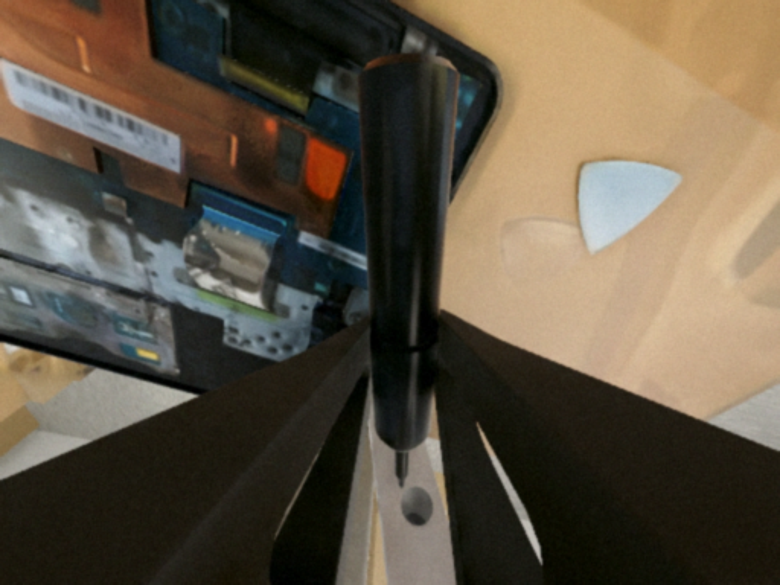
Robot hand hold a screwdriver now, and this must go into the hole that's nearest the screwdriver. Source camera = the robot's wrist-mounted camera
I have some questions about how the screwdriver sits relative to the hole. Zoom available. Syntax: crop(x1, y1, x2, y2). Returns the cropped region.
crop(300, 390, 470, 560)
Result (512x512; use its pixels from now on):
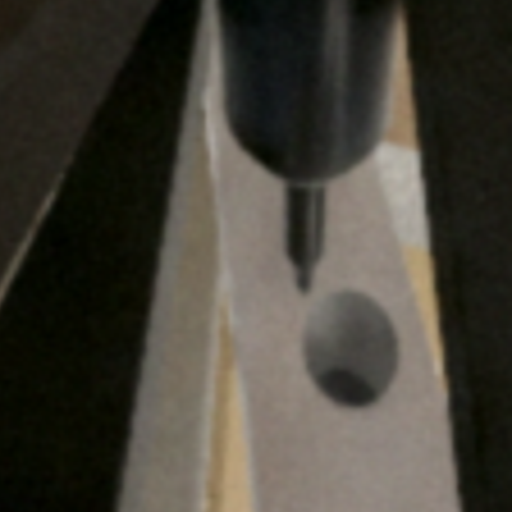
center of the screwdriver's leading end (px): x=304, y=292
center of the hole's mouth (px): x=350, y=345
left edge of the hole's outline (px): x=302, y=336
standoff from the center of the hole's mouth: 17 mm
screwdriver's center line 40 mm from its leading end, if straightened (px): x=309, y=124
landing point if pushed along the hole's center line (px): x=302, y=344
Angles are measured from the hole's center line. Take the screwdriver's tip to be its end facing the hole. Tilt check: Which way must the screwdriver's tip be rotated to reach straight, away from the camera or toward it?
The tip must be rotated 7° away from the camera.
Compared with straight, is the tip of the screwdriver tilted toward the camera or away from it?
The tip is tilted 7° toward the camera.
